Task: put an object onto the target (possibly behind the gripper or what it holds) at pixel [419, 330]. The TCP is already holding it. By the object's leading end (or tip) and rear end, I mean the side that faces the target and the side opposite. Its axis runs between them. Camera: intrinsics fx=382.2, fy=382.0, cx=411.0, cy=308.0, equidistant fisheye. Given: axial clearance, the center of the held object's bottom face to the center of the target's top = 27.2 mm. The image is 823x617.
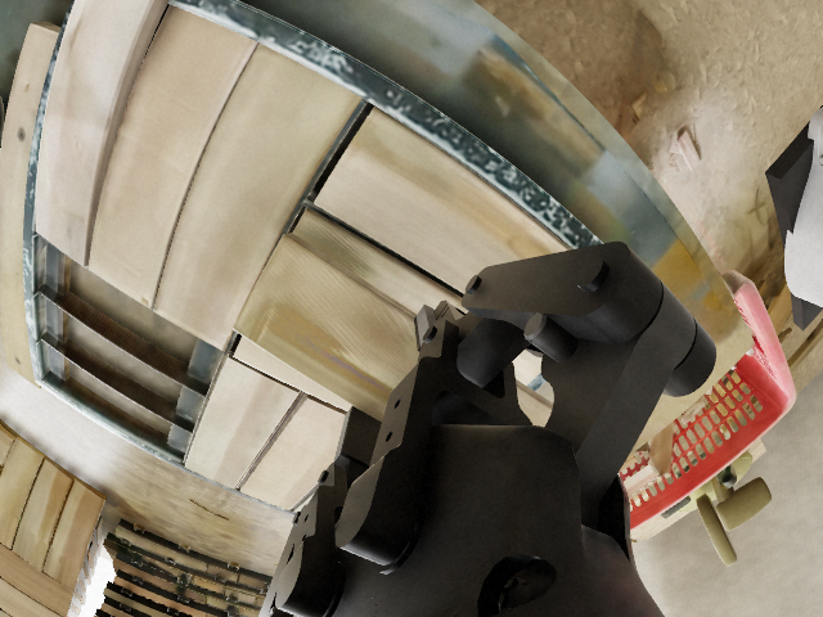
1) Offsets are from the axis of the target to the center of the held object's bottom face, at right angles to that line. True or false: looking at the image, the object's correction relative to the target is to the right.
True

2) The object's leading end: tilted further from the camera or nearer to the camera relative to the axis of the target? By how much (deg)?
Further, 18°

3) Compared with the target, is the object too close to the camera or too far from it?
Too far

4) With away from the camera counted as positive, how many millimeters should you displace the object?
-2.4 mm
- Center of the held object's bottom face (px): (413, 373)
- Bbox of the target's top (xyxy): [260, 208, 555, 412]
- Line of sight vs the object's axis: 24°
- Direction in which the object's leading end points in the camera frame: [-0.02, -0.25, 0.97]
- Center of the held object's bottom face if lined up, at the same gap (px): (422, 368)
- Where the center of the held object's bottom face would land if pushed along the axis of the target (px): (411, 334)
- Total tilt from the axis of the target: 18°
